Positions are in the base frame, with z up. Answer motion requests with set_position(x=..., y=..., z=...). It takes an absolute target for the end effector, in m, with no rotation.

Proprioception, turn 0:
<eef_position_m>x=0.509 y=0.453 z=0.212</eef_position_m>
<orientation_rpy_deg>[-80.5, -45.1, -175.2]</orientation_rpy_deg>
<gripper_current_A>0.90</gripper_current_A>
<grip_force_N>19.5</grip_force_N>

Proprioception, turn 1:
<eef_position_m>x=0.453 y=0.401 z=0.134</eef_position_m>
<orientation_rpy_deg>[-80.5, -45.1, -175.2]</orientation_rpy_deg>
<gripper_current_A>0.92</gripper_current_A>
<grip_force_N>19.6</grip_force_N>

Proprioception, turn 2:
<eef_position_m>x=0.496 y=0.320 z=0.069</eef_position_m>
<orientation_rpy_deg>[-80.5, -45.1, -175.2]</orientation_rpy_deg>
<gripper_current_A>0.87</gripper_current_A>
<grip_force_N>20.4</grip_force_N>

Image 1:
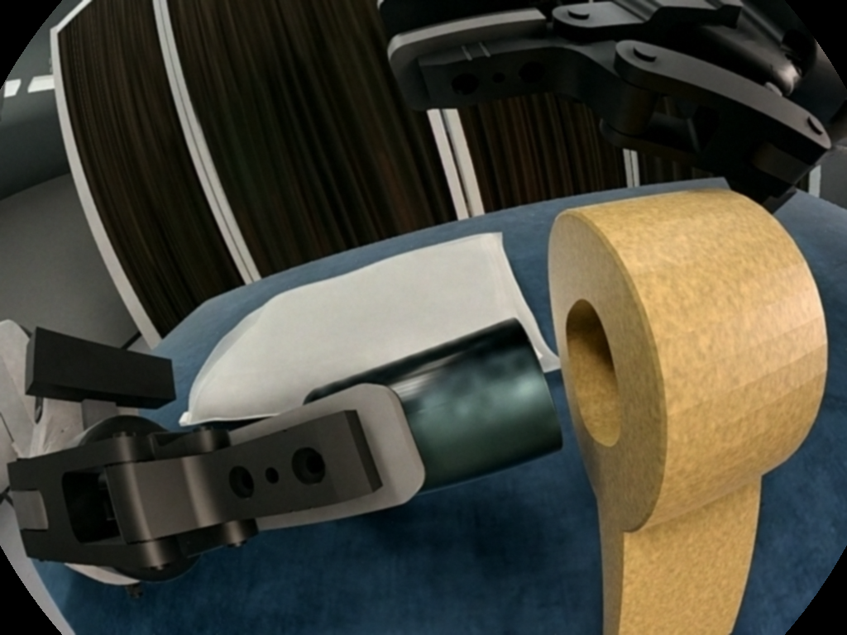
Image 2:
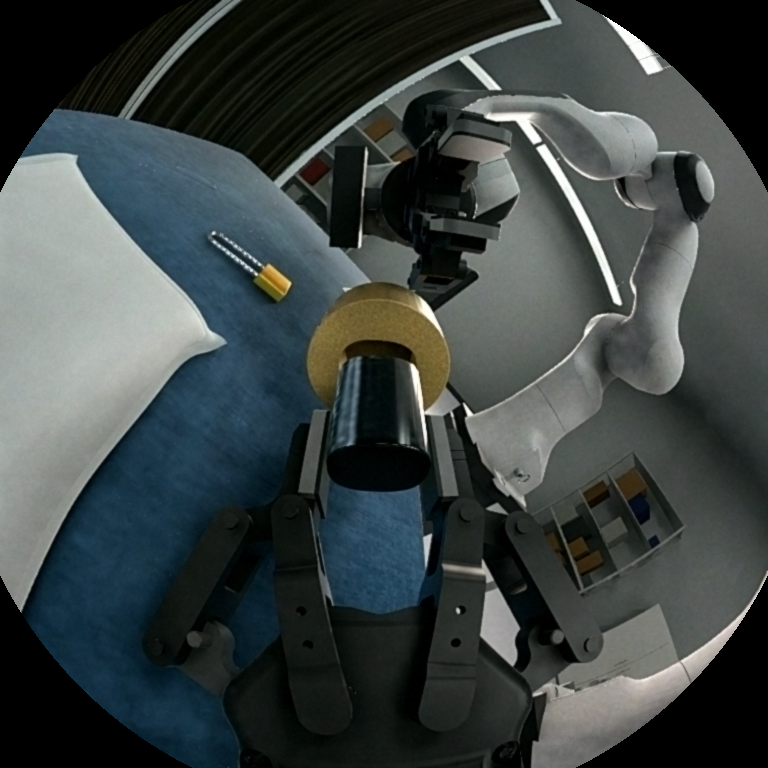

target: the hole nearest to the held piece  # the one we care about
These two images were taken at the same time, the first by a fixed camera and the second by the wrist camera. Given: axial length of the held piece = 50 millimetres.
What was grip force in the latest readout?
20.4 N

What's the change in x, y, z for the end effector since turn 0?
x=-0.013 y=-0.133 z=-0.143
